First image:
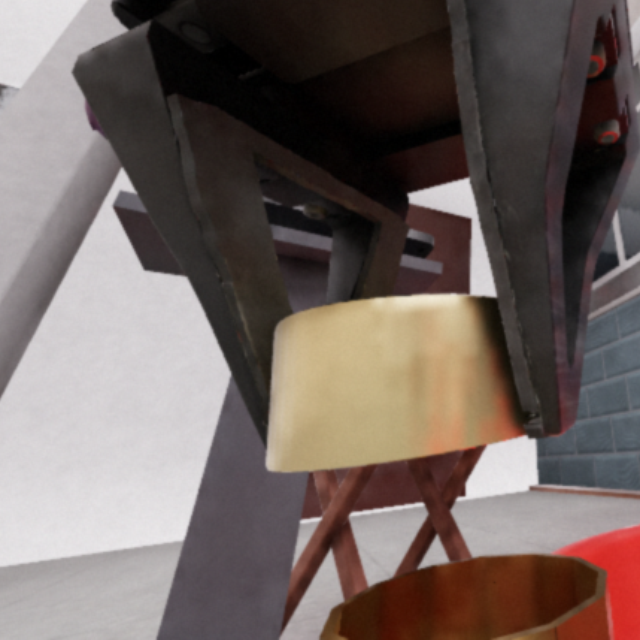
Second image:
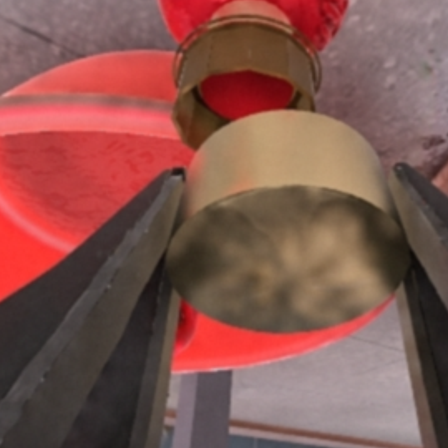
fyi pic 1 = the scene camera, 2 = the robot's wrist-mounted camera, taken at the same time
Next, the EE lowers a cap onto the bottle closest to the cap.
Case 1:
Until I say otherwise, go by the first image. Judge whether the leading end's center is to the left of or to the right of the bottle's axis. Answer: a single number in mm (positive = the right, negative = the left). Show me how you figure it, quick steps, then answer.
Leading end at (426, 441), bottle at (475, 587)
Gap along the axis ≈ 22.0 mm
Pushed straight on, it lands at (416, 588)
Its miss has a component of 60.4 px to the left
Scale that way ≈ 6.6 px/mm
Offset = 60.4 / 6.6 = 9.2 mm
Answer: -9.2
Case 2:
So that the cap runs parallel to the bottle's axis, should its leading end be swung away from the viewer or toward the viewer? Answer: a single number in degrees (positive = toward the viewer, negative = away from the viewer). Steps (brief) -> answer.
Leading end at (426, 441)
20 mm back along its center line: (424, 335)
If it were straight, that would be at (432, 338)
The difference has a component of 3.5 px toward the viewer
At about 1.41 px/mm, that's 3.5 / 1.41 = 2.5 mm
Its back end leans asin(2.5 / 20) = 7° that way, so its leading end points away from the viewer
Answer: 7
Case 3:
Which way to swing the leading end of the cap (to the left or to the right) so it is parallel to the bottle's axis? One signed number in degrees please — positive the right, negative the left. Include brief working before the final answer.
Leading end at (426, 441)
20 mm back along its center line: (424, 335)
If it were straight, that would be at (432, 338)
The difference has a component of 7.6 px to the left
At about 5.1 px/mm, that's 7.6 / 5.1 = 1.5 mm
Its back end leans asin(1.5 / 20) = 4° that way, so its leading end points to the right
Answer: -4
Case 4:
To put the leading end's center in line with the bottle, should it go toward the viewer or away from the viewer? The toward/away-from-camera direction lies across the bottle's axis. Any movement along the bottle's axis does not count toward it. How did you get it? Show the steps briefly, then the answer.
The first image: leading end at (426, 441), bottle at (475, 587)
The second image: leading end at (285, 186), bottle at (245, 122)
Let g be the gap along the axis, d the offset away from the first image's camera, and s the offset to the right in the first image
s ≈ -9.1 mm
In the first image it looks 22.5 mm out along the axis: 0.97 g + 0.25 d + 0.02 s = 22.5
In the second image it looks 10.5 mm across the axis (right is positive): 0.62 d - 0.79 s = 10.5
Solving: g = 22.0 mm, d = 5.3 mm
Answer: toward
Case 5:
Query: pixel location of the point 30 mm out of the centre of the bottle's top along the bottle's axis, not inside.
(477, 391)
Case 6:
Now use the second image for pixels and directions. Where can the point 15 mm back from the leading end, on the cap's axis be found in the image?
(287, 240)
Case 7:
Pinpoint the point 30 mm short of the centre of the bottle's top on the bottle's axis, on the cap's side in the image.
(240, 218)
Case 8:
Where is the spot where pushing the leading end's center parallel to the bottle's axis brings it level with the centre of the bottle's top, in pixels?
(282, 120)
